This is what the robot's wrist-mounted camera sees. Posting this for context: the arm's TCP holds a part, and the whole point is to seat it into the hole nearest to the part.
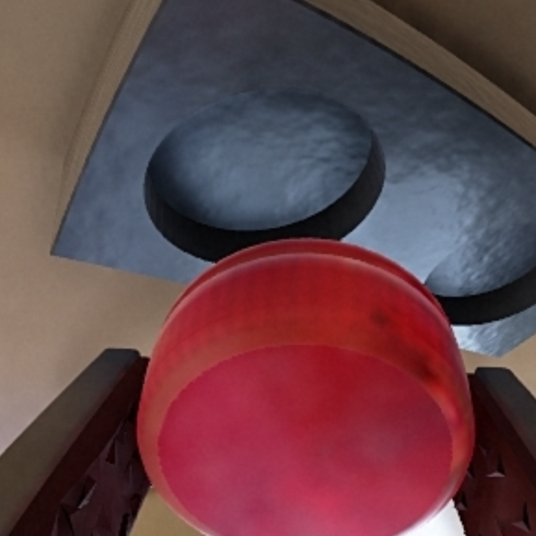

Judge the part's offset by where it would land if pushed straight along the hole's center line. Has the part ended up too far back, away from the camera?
No
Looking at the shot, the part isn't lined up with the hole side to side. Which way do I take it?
Left
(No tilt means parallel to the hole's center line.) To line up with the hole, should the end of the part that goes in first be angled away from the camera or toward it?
toward
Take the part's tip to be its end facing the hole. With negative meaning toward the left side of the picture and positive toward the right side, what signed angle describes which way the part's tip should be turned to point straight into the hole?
-7°
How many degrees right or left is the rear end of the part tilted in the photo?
7° left.
